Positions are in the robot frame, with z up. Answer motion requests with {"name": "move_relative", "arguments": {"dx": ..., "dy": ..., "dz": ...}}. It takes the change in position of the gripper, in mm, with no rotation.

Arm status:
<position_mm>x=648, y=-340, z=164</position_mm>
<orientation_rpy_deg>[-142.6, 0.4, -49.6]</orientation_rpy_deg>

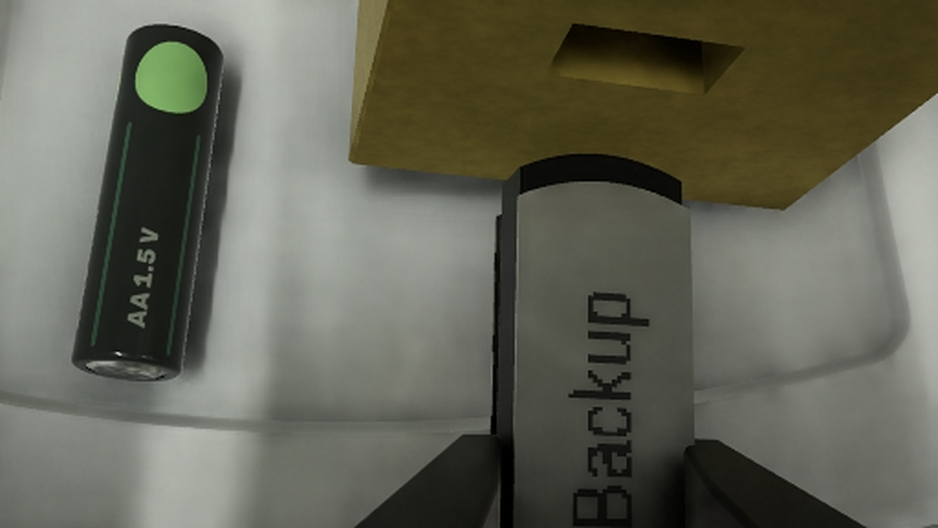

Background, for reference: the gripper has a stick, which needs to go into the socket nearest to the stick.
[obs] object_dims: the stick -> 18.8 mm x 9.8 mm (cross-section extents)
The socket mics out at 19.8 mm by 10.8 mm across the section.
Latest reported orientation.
[-142.6, 0.4, -49.6]
